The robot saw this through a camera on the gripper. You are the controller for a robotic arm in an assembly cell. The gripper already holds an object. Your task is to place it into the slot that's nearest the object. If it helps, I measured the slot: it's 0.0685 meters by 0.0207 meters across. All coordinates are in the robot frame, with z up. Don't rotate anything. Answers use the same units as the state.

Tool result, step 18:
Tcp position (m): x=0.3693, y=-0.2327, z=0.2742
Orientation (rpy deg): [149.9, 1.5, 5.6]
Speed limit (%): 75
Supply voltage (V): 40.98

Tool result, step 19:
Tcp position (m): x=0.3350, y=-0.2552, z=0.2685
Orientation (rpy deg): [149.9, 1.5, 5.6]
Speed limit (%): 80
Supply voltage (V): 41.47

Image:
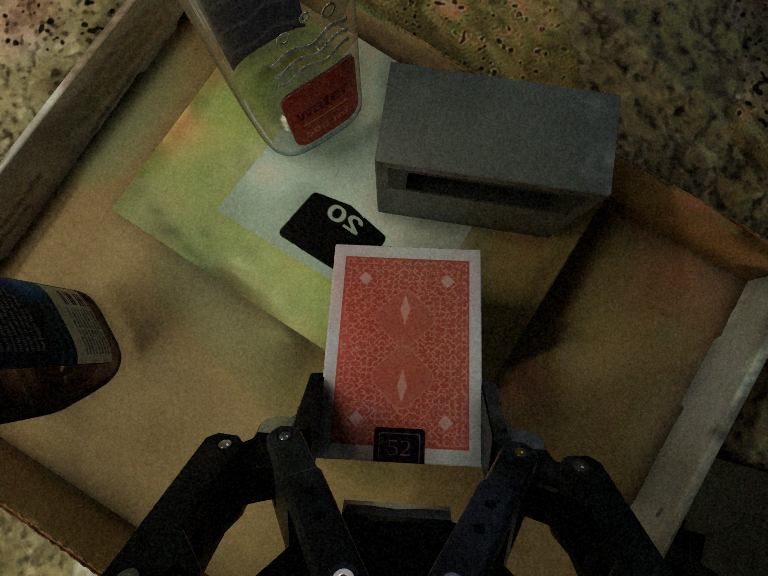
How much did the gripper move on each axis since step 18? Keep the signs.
x=-0.0343, y=-0.0225, z=-0.0057

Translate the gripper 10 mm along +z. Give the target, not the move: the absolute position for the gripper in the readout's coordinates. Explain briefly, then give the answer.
Now at x=0.3350, y=-0.2552, z=0.2685
Move by x=0.0000, y=0.0000, z=0.0100
x: 0.3350 + 0.0000 = 0.3350
y: -0.2552 + 0.0000 = -0.2552
z: 0.2685 + 0.0100 = 0.2785
=> x=0.3350, y=-0.2552, z=0.2785

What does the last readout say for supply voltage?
41.47 V
